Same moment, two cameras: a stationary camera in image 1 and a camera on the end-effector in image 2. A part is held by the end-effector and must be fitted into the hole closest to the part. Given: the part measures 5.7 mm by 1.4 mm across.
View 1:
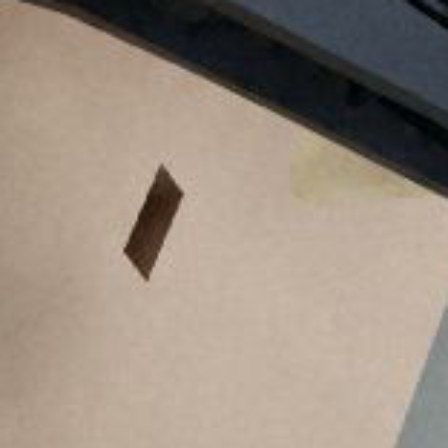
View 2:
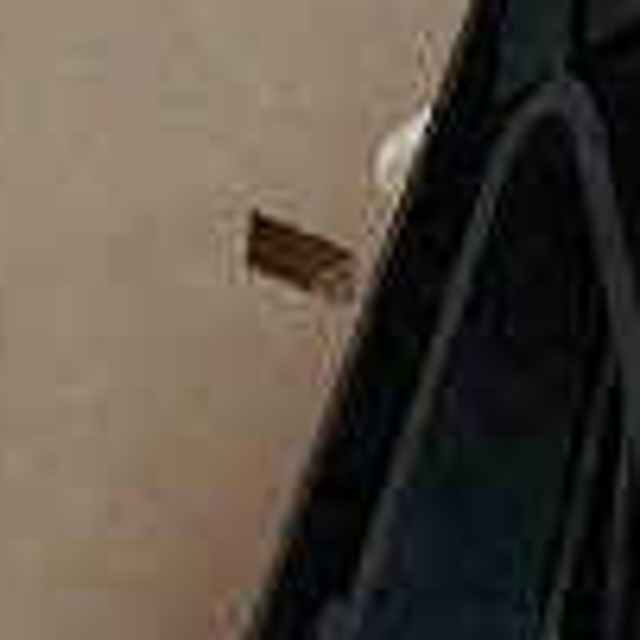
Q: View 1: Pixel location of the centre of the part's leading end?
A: x=293, y=170

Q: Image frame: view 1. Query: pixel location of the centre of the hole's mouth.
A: x=154, y=222

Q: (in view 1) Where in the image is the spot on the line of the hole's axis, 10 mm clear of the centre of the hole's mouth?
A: x=280, y=216

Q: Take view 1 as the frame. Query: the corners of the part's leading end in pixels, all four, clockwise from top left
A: x=297, y=135, x=306, y=149, x=289, y=205, x=280, y=192

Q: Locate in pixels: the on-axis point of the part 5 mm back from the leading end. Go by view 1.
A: x=360, y=163

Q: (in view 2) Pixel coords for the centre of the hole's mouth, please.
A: x=302, y=259

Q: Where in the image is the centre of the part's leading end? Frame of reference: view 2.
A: x=401, y=193

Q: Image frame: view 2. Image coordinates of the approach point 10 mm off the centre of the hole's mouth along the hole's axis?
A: x=422, y=184

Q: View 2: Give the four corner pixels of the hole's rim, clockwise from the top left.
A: x=249, y=208, x=356, y=252, x=355, y=310, x=246, y=267

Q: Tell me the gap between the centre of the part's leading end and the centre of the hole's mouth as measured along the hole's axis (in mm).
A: 11.1 mm

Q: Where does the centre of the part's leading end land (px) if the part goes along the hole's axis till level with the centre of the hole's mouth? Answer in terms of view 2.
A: x=267, y=278

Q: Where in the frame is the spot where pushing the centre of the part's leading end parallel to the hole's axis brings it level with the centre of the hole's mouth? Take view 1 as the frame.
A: x=152, y=177

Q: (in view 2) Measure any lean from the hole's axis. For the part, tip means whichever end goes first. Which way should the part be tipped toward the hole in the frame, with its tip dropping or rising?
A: rising

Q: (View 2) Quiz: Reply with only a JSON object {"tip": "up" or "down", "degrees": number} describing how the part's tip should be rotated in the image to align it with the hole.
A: {"tip": "up", "degrees": 3.6}

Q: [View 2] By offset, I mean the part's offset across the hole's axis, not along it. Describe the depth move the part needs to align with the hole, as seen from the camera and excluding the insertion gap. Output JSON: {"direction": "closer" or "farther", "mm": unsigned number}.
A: {"direction": "farther", "mm": 3.0}
